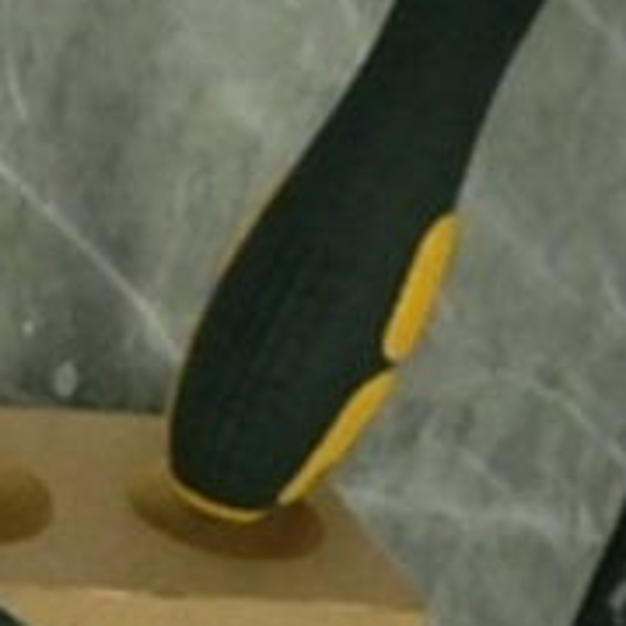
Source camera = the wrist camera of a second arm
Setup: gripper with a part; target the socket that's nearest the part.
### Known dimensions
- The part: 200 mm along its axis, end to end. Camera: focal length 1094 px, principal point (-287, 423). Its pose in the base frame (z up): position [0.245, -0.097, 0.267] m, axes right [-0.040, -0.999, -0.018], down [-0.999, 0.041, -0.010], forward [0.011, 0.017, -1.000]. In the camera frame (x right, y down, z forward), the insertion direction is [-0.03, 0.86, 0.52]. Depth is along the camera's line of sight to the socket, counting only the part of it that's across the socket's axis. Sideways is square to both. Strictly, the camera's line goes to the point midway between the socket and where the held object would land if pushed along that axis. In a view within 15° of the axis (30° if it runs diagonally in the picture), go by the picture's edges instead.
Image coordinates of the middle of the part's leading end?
(215, 496)

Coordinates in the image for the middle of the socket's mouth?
(220, 506)

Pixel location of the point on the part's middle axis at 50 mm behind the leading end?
(339, 252)

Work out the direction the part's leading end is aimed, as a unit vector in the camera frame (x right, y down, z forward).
[-0.18, 0.84, 0.50]

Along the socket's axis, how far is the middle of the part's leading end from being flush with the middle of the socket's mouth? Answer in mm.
3.1 mm

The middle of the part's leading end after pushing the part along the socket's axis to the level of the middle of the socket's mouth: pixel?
(210, 510)

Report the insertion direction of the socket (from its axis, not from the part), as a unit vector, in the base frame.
[-0.85, 0.08, -0.52]

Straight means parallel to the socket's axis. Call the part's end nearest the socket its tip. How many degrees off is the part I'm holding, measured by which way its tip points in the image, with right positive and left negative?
-7°

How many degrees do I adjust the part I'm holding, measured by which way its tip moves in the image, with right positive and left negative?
7°

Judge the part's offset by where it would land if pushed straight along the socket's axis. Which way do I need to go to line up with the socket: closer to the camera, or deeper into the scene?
Deeper into the scene.

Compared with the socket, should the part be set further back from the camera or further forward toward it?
Further back

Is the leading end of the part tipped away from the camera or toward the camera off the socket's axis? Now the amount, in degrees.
Toward, 5°

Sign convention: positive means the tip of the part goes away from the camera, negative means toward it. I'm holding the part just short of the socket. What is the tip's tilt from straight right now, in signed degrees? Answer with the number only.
-5

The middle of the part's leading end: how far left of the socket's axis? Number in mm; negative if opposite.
+1.4

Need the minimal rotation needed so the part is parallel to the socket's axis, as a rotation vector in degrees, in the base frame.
[-4, 0, 7]

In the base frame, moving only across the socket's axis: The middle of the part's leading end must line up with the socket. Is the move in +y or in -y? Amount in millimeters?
-y, 2.5 mm
